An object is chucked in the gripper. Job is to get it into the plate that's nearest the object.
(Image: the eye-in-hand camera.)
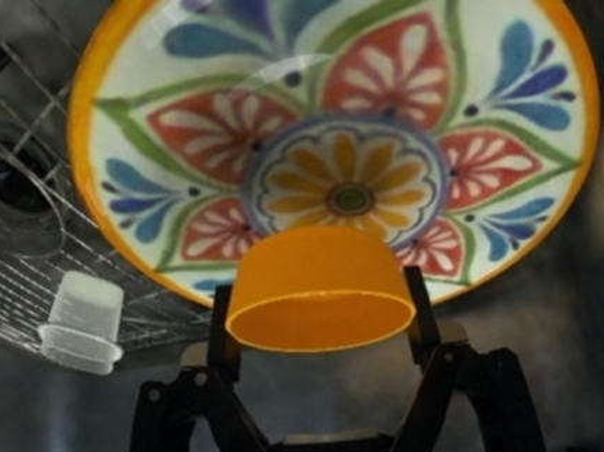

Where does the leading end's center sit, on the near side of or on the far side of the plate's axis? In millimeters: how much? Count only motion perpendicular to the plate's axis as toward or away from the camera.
Near side, 6 mm

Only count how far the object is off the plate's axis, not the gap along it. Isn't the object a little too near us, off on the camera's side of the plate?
Yes

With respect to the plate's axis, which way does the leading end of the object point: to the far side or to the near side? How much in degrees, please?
Near side, 5 deg

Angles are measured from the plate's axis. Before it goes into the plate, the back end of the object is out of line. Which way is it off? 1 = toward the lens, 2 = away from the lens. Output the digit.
2

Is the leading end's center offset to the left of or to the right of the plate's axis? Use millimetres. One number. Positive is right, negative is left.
-13

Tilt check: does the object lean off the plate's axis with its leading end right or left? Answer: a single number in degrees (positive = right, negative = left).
0
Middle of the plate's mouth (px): (340, 220)
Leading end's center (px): (316, 265)
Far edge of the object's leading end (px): (321, 294)
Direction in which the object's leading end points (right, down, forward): [-0.09, -0.89, 0.45]
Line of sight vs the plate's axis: 50 deg
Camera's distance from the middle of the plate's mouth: 16.6 cm
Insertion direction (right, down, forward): [-0.08, -0.84, 0.53]
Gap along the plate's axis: 29 mm
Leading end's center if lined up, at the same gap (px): (346, 269)
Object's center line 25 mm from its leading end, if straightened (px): (319, 318)
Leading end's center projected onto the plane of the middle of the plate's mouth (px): (313, 215)
